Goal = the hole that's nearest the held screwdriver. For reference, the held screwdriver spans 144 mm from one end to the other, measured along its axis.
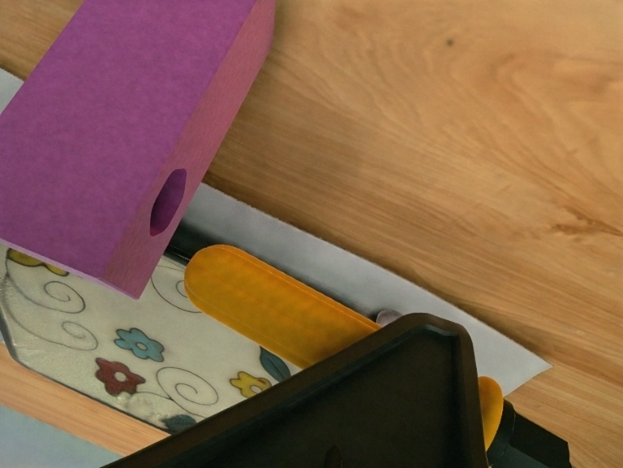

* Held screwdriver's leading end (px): (191, 263)
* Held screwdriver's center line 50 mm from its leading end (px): (381, 369)
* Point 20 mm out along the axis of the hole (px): (243, 233)
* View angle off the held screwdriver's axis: 70°
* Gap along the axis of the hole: 12 mm
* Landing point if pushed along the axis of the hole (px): (144, 243)
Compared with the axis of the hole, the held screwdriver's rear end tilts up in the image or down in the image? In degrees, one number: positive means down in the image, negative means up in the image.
6
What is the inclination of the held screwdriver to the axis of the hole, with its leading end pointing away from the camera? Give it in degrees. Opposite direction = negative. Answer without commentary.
8
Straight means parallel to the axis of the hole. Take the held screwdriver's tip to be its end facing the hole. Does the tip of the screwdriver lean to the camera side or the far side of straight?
It leans to the far side, by 8°.
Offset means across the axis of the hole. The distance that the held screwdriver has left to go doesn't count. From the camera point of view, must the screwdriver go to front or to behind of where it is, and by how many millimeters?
To behind, 4 mm
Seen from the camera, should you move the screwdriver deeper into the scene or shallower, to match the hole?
Deeper
